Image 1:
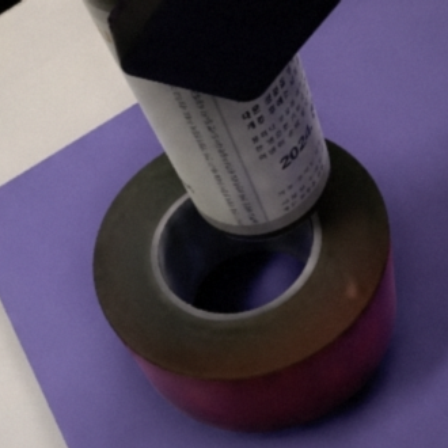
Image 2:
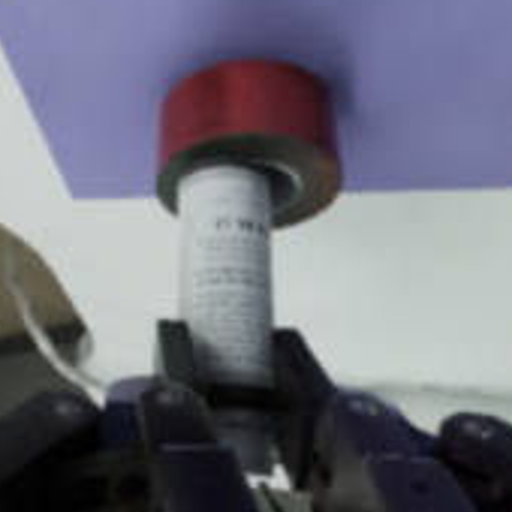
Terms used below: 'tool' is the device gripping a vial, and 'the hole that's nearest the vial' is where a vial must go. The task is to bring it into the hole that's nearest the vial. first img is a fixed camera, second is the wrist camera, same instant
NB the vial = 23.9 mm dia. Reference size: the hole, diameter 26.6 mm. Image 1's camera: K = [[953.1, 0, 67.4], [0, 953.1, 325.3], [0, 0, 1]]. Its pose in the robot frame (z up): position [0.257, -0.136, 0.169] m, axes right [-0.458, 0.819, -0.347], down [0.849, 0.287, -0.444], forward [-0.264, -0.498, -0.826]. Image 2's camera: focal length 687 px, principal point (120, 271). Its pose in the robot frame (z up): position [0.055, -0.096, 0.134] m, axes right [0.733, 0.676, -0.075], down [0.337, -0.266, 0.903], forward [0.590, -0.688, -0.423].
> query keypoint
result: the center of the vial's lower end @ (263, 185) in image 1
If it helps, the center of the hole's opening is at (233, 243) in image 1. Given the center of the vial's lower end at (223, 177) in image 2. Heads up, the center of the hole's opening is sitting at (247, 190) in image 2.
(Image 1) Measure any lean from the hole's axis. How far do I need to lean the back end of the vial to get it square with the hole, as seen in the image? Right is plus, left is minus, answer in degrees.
3°
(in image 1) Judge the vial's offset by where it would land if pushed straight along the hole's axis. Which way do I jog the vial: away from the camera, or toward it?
toward
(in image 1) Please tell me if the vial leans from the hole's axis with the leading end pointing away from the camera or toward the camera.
away
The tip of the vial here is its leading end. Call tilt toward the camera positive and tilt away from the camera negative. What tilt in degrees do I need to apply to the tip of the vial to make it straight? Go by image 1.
+2°
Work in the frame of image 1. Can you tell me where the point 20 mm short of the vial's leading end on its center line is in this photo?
(235, 118)
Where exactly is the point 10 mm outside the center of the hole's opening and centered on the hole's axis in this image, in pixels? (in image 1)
(221, 212)
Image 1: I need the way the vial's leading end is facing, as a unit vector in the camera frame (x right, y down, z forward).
[0.39, 0.40, 0.83]
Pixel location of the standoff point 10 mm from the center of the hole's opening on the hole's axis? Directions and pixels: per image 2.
(247, 221)
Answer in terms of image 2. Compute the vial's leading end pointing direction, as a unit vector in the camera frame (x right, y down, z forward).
[0.05, -0.93, 0.37]
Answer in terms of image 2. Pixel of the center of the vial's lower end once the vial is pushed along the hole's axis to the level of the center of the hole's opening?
(223, 171)
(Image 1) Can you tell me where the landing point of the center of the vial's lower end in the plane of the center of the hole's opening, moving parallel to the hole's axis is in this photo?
(264, 190)
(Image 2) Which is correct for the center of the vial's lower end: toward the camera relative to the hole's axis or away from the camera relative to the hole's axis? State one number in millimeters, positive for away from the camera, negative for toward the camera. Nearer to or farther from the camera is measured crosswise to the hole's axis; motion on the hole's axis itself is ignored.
-9.5
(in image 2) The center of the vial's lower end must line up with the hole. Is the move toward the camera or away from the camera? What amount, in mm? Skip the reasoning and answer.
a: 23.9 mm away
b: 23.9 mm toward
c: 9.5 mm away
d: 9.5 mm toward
c
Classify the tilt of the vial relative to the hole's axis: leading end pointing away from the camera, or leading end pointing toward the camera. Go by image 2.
toward
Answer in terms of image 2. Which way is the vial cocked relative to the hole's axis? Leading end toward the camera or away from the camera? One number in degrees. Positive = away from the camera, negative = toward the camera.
-3
